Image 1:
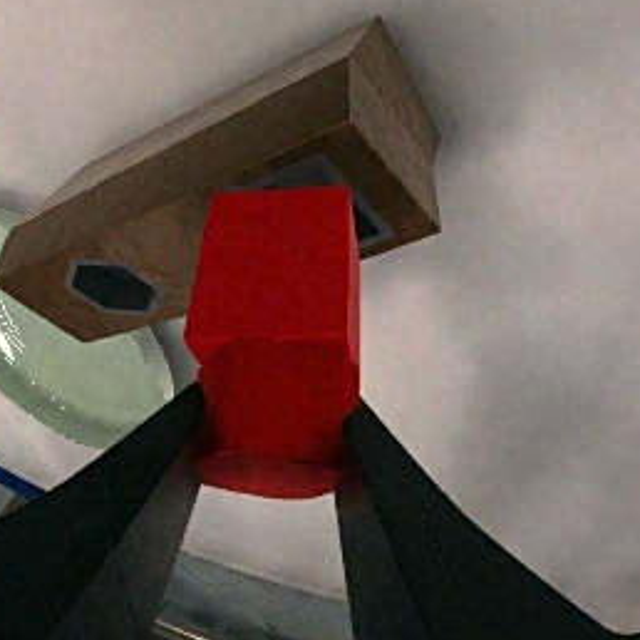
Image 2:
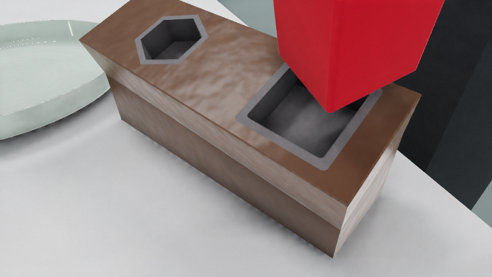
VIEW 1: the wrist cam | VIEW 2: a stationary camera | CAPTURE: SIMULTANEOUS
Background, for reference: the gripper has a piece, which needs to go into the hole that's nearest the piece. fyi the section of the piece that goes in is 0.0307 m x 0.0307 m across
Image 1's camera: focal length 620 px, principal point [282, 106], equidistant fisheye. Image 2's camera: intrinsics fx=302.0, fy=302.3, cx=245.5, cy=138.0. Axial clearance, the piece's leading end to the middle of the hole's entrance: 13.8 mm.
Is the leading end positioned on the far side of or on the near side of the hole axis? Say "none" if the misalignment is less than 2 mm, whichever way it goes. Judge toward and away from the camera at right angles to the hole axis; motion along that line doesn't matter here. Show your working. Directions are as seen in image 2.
Image 2: leading end at [342, 60], hole at [307, 104]
Image 1: leading end at [289, 232], hole at [300, 221]
Let g be the gap along the axis, d the offset away from image 2's camera, and s the offset to the right in image 2
s ≈ 10.8 mm
In image 2 it looks 13.5 mm out along the axis: 0.61 g + 0.79 d - 0.06 s = 13.5
In image 1 it looks 2.8 mm out along the axis: 0.78 g - 0.25 d - 0.57 s = 2.8
Solving: g = 13.8 mm, d = 7.2 mm
So: Far side
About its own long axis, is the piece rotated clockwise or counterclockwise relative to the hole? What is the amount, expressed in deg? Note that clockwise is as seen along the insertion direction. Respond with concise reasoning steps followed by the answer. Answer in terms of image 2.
Across its leading end, its midline runs from [300, 81] to [383, 40]
Matched to the hole, that would run from [316, 92] to [366, 31]
So it's rolled about 25° clockwise
So: Clockwise, 25°
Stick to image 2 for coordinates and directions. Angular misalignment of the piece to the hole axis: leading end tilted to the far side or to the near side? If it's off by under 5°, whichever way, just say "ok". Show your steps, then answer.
If it were straight, the piece would be seen about 46° from end-on
It's seen about 46° from end-on
Its tail end leans 46 - 46 = 0°
So: ok
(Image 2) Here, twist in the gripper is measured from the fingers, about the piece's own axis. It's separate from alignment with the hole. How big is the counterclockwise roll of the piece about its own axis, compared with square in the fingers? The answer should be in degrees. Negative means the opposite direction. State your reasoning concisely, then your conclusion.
Across its leading end, its midline runs from [300, 81] to [383, 40]
Square in the fingers, that would run from [296, 74] to [389, 46]
So it's rolled about 12° counterclockwise
So: 12
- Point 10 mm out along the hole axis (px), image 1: [298, 251]
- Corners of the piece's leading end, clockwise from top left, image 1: [209, 192], [348, 183], [360, 265], [240, 271]
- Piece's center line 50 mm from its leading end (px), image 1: [271, 436]
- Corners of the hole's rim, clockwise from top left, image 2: [295, 61], [371, 92], [321, 159], [245, 116]
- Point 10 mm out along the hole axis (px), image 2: [306, 85]
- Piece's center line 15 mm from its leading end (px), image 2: [347, 20]
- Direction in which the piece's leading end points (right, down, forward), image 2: [0.18, 0.52, 0.83]
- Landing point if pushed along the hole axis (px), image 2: [339, 89]
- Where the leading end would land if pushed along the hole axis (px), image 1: [293, 188]
